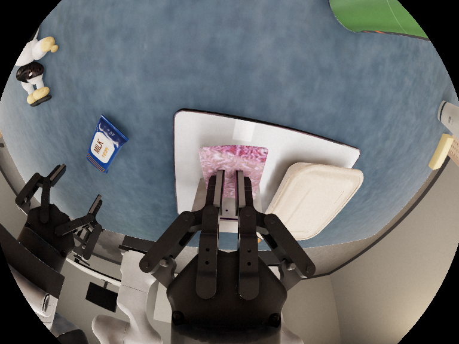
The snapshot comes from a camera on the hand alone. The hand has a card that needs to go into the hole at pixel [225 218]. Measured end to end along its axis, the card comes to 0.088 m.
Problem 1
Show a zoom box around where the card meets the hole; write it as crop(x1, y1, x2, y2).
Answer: crop(170, 100, 330, 260)
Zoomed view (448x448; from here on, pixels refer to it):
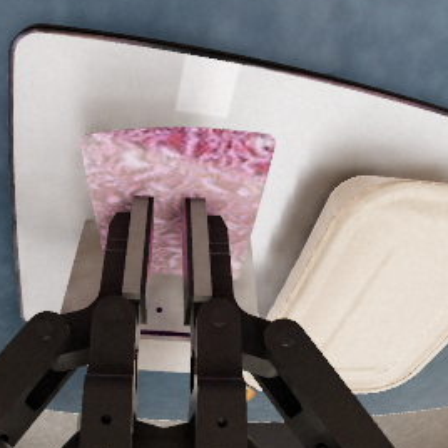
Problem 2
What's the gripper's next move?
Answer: Tilt the card's tail end 13.4° away from the camera, pivoting on its leading end. Shift the card 7 mm left and 16 mm towards the camera. Then slide it straight in.
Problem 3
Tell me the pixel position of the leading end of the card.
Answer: (173, 275)
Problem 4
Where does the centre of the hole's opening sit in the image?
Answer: (157, 333)
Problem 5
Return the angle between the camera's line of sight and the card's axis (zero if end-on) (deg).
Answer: 27.5
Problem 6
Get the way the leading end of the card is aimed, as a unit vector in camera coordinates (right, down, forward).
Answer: [-0.01, 0.60, 0.80]
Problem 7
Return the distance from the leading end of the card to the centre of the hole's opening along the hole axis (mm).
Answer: 21
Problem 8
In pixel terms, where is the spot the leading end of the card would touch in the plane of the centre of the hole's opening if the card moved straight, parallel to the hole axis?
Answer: (172, 304)
